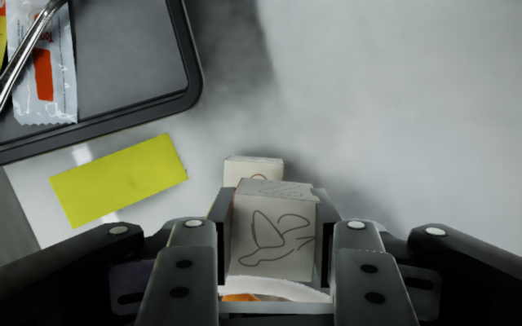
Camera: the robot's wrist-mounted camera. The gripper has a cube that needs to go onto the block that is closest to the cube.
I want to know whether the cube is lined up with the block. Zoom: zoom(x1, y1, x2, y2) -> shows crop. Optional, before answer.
zoom(180, 130, 360, 310)
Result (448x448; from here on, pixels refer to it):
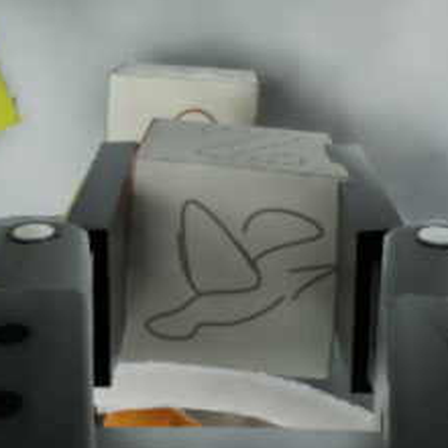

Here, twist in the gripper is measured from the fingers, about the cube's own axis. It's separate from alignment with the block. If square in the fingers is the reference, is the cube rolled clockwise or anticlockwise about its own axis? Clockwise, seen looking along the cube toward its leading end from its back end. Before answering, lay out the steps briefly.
Across its leading end, its midline runs from [146, 199] to [322, 217]
Square in the fingers, that would run from [146, 207] to [322, 210]
So it's rolled about 5° clockwise
Final answer: Clockwise

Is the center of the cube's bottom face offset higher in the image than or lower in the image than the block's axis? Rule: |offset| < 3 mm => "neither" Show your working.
Leading end at [234, 208], block at [179, 151]
Gap along the axis ≈ 22.9 mm
Pushed straight on, it lands at [234, 180]
Its miss has a component of 28.3 px toward the bottom of the picture
Scale that way ≈ 4.95 px/mm
Offset = 28.3 / 4.95 = 5.7 mm
Final answer: Lower
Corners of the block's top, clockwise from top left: [106, 72], [262, 82], [251, 230], [98, 219]
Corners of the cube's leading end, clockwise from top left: [153, 116], [331, 133], [313, 298], [139, 281]
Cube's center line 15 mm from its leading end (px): [233, 236]
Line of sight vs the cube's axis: 17°
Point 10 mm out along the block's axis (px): [176, 161]
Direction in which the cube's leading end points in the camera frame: [0.04, -0.14, 0.99]
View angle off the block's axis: 11°
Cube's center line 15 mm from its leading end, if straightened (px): [234, 232]
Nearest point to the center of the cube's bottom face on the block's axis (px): [171, 175]
